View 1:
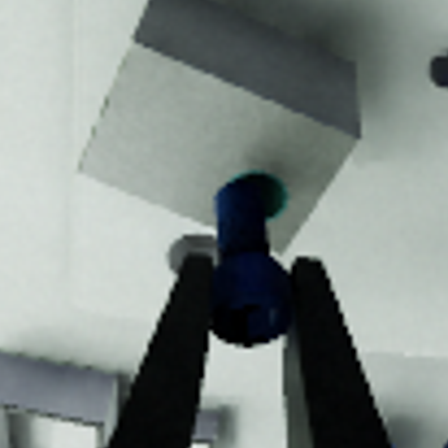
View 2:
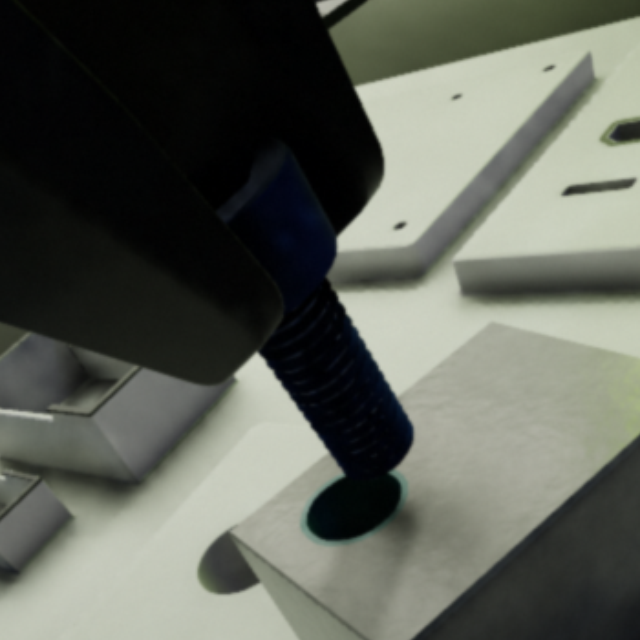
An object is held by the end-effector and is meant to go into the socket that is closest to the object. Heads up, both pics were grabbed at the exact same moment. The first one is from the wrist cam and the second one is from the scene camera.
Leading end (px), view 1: (238, 196)
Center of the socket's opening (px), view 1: (255, 197)
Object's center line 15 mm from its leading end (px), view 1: (244, 257)
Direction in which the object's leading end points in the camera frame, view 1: [-0.02, -0.52, 0.85]
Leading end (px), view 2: (378, 450)
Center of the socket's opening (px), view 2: (353, 504)
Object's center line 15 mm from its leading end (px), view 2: (302, 332)
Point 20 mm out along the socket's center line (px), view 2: (269, 336)
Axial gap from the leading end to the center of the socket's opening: 5 mm
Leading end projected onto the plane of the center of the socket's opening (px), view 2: (395, 487)
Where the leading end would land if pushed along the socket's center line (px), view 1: (240, 179)
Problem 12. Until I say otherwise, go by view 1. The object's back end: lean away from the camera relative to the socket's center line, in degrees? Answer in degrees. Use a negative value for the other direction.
1
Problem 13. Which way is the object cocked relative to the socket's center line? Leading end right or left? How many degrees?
9 deg left
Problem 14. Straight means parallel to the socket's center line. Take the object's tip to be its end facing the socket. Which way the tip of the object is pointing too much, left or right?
It points too much to the left.
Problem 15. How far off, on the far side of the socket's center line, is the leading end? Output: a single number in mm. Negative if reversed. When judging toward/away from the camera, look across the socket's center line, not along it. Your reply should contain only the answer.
-4
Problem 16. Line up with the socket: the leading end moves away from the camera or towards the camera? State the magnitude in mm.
4 mm away
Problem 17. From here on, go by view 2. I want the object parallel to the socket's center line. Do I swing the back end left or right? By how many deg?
7 deg right
